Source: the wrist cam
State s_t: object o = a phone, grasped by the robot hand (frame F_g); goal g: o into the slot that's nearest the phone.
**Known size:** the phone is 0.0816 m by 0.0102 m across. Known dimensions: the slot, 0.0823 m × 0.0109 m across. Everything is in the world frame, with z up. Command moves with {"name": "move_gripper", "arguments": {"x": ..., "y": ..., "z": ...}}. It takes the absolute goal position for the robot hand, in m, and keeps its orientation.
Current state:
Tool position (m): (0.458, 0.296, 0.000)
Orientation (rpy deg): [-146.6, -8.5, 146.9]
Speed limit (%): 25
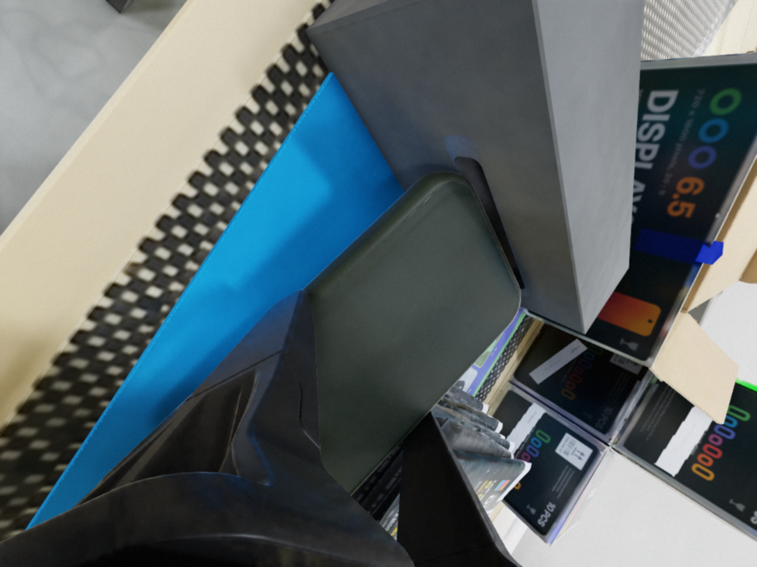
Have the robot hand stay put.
{"name": "move_gripper", "arguments": {"x": 0.458, "y": 0.296, "z": 0.000}}
